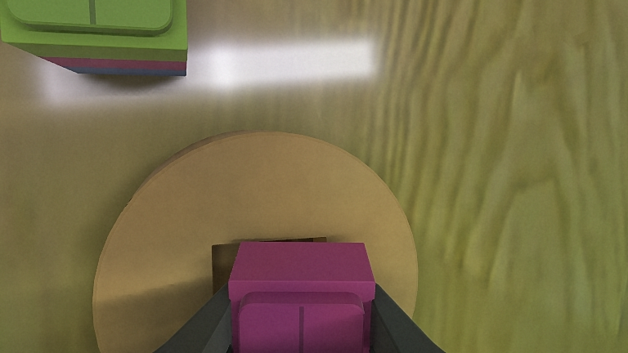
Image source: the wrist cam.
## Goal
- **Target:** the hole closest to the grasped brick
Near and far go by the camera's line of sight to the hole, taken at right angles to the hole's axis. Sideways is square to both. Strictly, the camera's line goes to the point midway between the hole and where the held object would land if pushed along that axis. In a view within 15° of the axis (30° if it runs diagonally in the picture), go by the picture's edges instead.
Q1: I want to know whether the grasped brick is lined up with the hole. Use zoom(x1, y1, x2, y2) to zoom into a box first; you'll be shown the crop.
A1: zoom(140, 113, 380, 353)
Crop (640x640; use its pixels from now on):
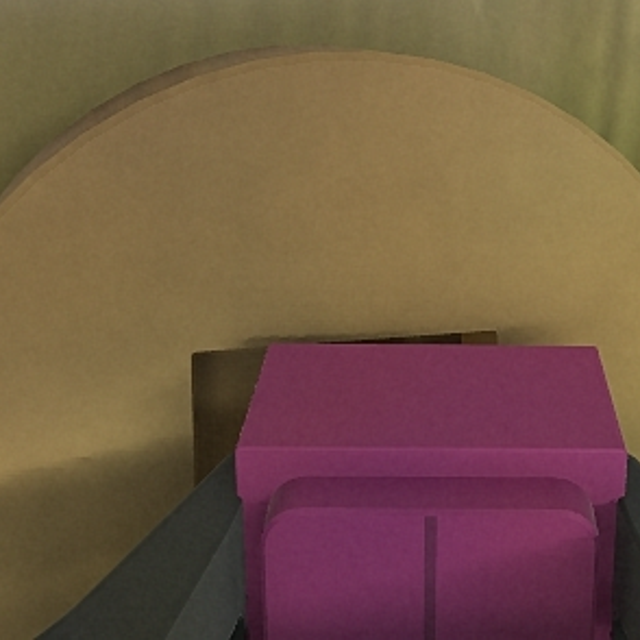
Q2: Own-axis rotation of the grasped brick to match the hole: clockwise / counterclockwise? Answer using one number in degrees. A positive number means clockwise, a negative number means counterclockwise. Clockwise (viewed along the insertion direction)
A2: 1
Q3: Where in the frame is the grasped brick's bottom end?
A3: [432, 489]
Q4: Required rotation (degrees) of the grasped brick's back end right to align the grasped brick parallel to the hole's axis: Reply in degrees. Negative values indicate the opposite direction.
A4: 18
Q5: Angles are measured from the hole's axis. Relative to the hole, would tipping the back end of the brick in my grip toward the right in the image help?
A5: Yes
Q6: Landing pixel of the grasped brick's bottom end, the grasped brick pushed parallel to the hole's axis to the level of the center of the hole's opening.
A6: [410, 455]
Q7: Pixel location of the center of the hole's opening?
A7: [351, 489]
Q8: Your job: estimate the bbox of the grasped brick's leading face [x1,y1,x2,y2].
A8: [267, 343, 598, 624]
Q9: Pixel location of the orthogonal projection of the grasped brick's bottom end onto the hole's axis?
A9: [368, 526]
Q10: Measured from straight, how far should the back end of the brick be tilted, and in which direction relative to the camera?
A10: 2°, toward the camera
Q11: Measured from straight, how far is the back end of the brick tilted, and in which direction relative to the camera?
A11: 2°, away from the camera
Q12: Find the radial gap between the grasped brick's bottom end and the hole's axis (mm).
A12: 7.1
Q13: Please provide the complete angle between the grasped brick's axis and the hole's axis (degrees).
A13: 18
